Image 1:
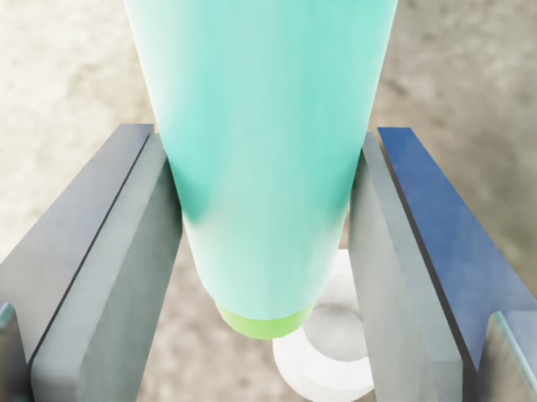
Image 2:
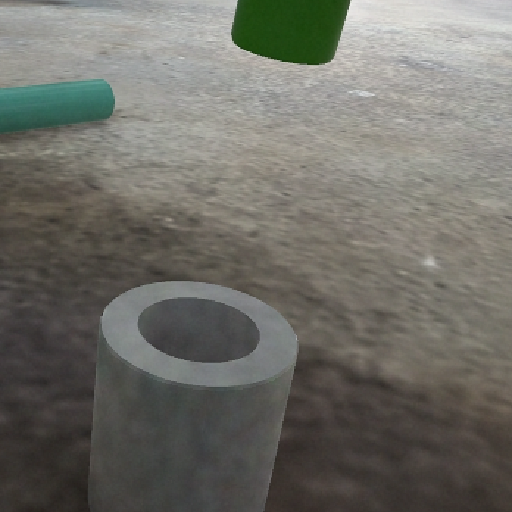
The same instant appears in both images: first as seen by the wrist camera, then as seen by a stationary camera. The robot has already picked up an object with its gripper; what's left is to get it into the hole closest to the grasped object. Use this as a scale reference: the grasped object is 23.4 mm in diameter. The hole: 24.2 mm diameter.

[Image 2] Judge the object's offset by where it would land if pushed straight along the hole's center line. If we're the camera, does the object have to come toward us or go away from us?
toward us
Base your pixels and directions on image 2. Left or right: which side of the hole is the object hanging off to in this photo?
right
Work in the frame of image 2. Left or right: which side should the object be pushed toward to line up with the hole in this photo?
left
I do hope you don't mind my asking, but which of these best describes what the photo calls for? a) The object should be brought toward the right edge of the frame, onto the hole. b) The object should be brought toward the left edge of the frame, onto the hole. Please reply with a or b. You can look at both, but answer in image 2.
b
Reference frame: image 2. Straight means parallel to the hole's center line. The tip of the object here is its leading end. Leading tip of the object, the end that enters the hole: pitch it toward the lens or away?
Toward the lens
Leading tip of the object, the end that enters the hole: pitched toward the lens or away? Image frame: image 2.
Away
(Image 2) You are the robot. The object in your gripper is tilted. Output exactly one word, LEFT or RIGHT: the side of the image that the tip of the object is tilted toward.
LEFT
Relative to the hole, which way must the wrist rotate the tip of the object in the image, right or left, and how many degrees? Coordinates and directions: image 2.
Right, 4 degrees
